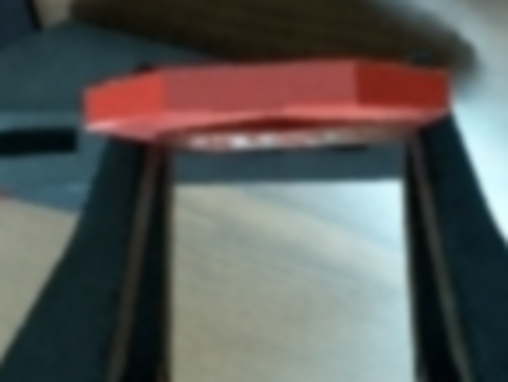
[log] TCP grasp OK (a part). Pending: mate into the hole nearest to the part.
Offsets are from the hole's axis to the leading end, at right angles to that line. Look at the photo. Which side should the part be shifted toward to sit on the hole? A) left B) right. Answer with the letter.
A
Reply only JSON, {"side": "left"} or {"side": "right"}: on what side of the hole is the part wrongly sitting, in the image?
{"side": "right"}
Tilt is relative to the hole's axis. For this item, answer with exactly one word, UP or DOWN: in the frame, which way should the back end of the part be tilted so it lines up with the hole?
DOWN
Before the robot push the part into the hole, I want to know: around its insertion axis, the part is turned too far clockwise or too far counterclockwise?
Too far counterclockwise
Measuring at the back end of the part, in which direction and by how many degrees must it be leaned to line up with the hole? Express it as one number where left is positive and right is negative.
-3°
